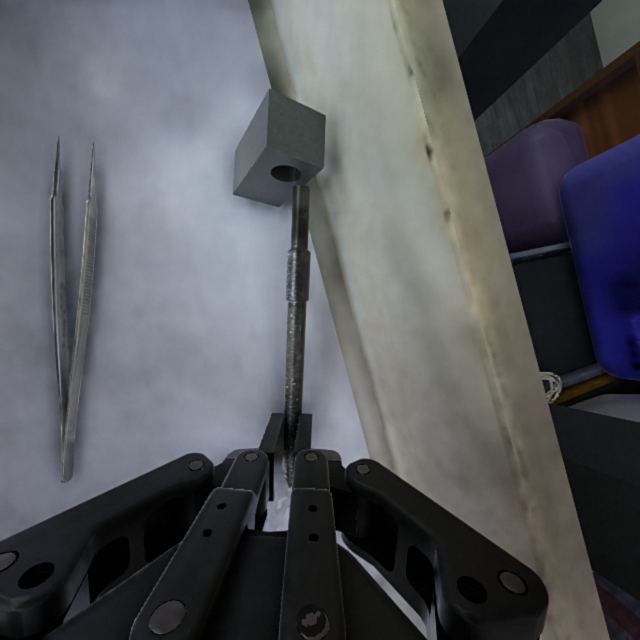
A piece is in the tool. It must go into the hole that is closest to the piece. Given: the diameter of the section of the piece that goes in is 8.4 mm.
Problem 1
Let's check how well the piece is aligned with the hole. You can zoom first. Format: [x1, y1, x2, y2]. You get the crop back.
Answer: [250, 130, 360, 240]
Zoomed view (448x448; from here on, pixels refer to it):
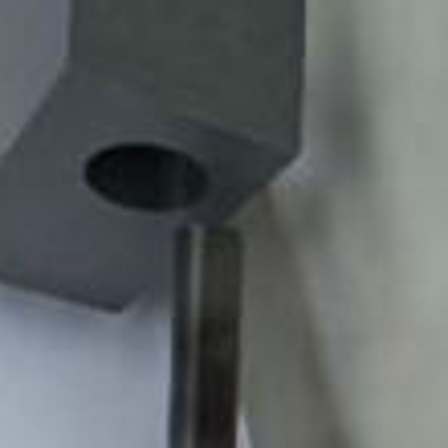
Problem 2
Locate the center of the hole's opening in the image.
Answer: (147,179)
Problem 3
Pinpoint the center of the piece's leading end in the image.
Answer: (210,235)
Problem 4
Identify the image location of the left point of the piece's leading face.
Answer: (174,232)
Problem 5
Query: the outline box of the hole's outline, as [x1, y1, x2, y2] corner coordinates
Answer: [83, 143, 209, 211]
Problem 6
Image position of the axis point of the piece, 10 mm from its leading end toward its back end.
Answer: (206,323)
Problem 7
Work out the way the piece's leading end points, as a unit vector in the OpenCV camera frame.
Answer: [0.05, -1.00, -0.08]
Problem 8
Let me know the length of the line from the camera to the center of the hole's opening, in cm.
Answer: 15.6 cm
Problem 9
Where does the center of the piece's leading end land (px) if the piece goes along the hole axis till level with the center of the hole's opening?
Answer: (211,211)
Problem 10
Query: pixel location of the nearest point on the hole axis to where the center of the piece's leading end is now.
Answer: (146,204)
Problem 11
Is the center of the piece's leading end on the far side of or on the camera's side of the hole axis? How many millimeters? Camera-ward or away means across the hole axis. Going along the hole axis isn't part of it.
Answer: 5.9 mm to the far side
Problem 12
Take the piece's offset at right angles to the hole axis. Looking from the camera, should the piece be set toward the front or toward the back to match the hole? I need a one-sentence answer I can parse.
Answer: It should be set toward the front.
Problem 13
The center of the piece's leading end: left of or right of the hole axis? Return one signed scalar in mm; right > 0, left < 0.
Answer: 7.4
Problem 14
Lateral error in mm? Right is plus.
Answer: 7.4 mm
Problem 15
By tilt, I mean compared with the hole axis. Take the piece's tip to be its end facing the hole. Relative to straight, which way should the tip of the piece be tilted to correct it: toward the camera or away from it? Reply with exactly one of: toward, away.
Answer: away
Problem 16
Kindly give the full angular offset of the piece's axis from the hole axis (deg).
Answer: 8.4
